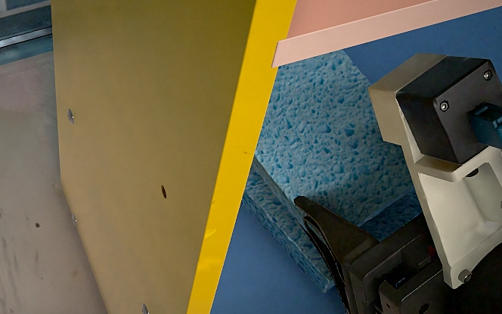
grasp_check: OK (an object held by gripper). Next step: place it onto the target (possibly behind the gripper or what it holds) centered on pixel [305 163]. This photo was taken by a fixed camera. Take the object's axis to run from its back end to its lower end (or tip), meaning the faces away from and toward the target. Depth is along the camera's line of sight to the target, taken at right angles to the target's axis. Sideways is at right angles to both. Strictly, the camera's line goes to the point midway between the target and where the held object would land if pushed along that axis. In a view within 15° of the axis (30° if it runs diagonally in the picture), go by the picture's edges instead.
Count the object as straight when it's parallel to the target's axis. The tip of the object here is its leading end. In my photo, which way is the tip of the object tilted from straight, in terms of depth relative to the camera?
Away from the camera

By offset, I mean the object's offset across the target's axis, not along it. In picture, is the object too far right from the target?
No

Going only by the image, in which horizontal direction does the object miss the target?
Leftward

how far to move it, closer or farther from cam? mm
closer, 7 mm

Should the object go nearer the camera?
Yes

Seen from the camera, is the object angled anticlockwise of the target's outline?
No
